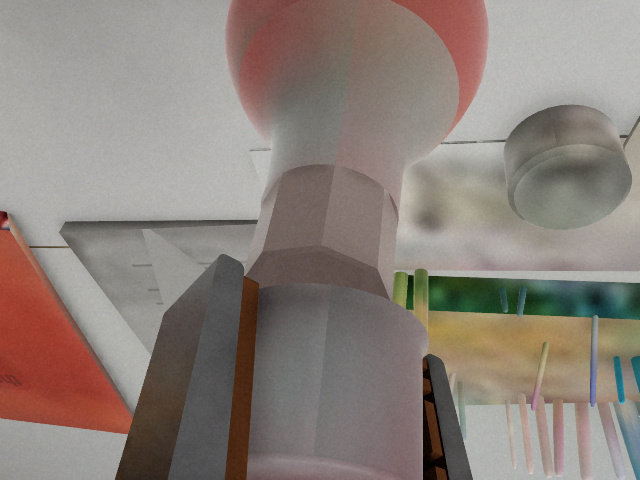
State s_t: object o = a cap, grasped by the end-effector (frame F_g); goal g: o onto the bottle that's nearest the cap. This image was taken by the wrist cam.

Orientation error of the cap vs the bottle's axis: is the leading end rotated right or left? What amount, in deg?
2.4 degrees left
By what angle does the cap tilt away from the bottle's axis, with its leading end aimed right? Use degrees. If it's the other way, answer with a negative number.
-2.4
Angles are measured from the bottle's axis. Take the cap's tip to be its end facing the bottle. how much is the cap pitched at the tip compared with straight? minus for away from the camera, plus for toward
+4.5°
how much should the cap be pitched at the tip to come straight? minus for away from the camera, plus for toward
-4.5°
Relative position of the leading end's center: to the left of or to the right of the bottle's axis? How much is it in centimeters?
0.23 cm right
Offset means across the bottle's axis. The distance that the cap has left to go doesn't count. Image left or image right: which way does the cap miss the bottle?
Image right
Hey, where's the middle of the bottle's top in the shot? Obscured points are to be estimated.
(315, 293)
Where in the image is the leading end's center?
(323, 338)
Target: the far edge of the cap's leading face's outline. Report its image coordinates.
(315, 379)
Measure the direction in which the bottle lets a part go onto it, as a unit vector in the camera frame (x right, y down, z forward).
[0.13, -0.75, 0.65]
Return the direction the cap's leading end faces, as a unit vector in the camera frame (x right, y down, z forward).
[0.10, -0.80, 0.59]
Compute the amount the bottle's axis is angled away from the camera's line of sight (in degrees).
54.9
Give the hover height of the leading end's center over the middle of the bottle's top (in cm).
0.82
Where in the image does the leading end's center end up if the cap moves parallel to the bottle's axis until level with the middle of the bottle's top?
(329, 295)
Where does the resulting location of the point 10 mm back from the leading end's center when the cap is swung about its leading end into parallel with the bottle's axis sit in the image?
(314, 400)
